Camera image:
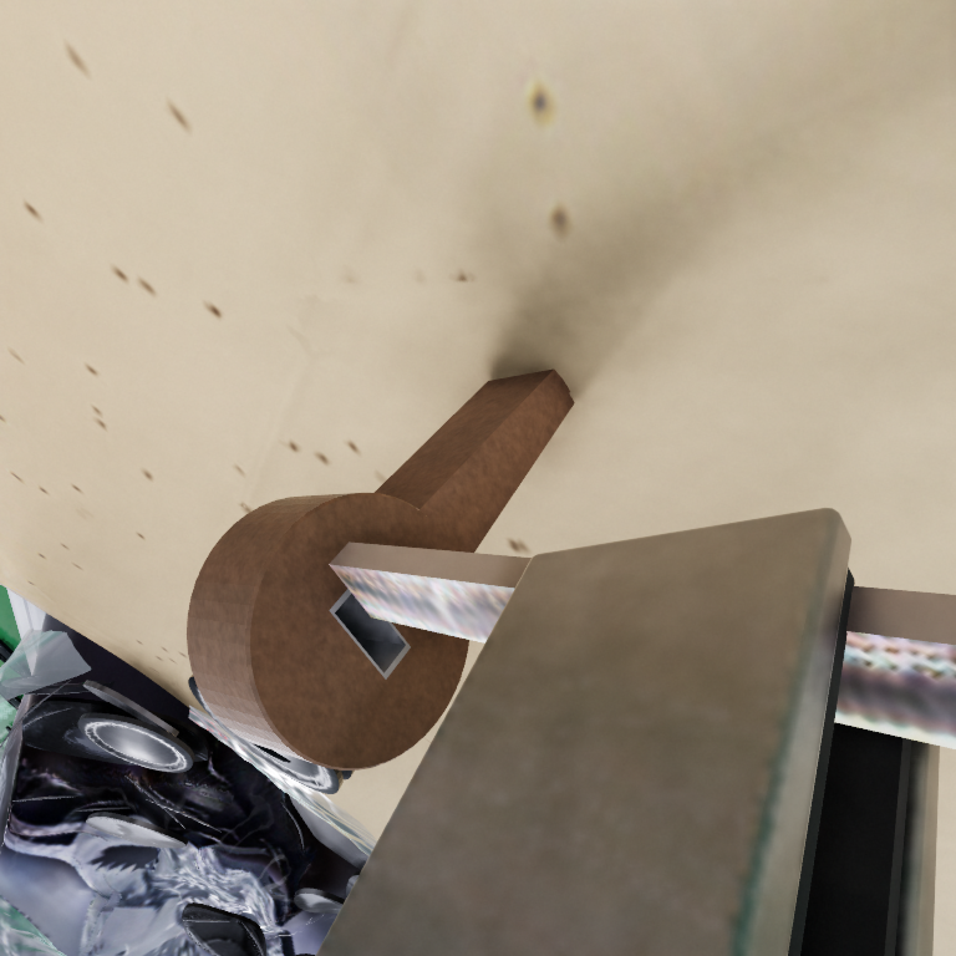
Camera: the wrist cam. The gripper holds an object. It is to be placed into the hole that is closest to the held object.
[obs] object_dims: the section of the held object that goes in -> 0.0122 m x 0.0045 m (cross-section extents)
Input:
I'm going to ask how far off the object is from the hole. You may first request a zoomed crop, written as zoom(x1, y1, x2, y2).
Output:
zoom(250, 330, 650, 730)
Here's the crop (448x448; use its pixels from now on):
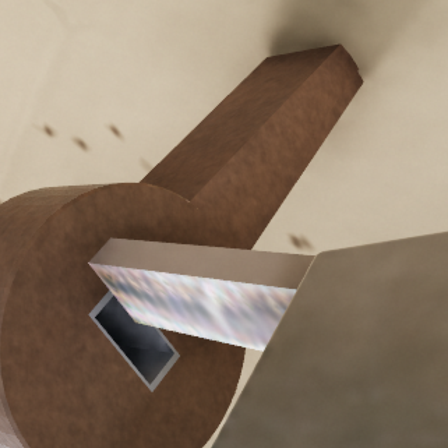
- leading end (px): (120, 280)
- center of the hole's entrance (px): (135, 336)
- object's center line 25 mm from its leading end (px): (235, 299)
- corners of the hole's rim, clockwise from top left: (121, 285), (174, 353), (150, 385), (94, 317)
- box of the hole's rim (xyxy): [94, 285, 174, 385]
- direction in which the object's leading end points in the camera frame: [-0.63, 0.00, 0.78]
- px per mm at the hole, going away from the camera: 5.8
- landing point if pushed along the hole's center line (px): (109, 279)

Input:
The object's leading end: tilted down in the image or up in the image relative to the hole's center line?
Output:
up

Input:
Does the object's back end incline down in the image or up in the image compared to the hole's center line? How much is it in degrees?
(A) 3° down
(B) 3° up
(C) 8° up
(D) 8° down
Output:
A

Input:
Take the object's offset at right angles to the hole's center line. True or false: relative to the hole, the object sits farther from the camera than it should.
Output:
False

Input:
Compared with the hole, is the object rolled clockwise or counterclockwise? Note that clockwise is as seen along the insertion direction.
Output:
counterclockwise

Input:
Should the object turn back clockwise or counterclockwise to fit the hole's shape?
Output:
clockwise

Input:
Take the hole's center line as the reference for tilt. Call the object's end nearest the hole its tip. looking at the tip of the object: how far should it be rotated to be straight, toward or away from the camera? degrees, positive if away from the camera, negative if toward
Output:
-3°

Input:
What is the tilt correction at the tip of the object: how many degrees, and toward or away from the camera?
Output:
3° toward the camera
